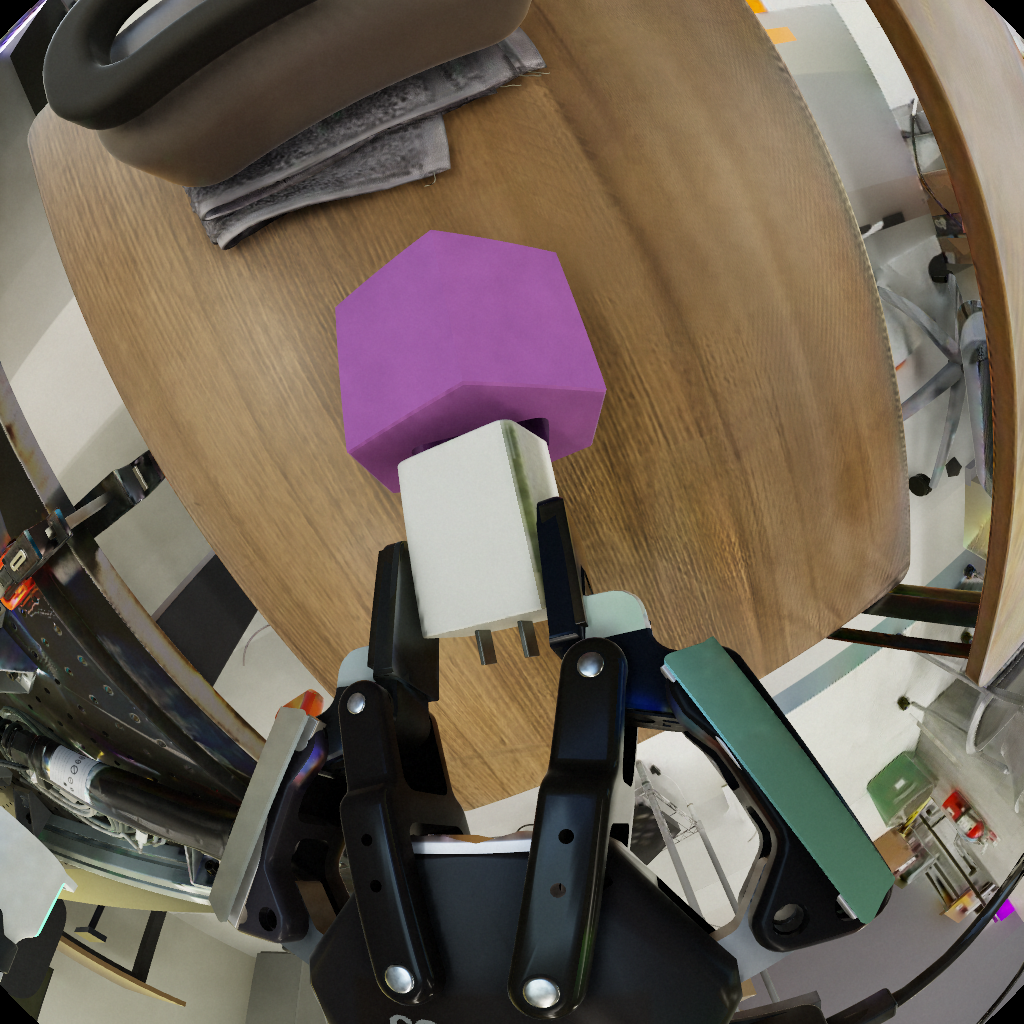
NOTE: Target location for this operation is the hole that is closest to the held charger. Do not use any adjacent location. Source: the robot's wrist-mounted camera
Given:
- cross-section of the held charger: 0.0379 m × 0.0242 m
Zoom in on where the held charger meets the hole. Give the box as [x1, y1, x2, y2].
[230, 260, 730, 760]
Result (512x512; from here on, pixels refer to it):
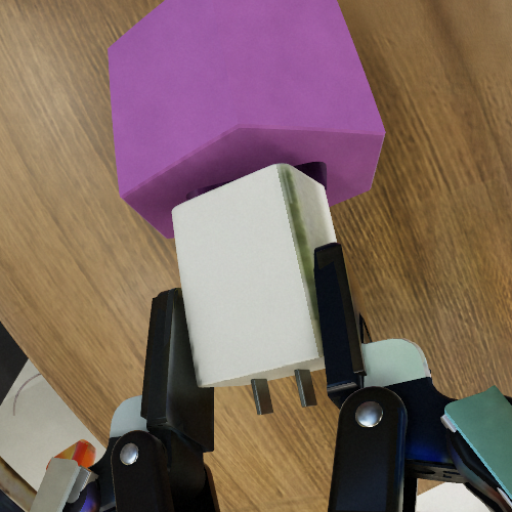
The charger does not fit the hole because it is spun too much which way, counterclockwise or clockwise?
counterclockwise
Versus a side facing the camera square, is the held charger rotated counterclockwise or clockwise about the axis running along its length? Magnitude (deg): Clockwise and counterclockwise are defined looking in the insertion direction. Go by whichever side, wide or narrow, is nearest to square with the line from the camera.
counterclockwise, 29°
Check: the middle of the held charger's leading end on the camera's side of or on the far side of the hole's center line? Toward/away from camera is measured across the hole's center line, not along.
camera's side
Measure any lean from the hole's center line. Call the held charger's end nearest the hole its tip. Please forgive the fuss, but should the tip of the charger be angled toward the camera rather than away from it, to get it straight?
Yes
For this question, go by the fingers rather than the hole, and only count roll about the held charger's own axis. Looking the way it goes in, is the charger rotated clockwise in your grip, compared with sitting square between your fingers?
No
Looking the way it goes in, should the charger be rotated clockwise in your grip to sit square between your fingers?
Yes
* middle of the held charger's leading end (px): (247, 197)
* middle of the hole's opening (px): (260, 192)
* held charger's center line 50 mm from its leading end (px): (280, 381)
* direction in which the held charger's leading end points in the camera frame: [-0.18, -0.92, 0.33]
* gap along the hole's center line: 7.7 mm
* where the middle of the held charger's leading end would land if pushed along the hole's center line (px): (241, 172)
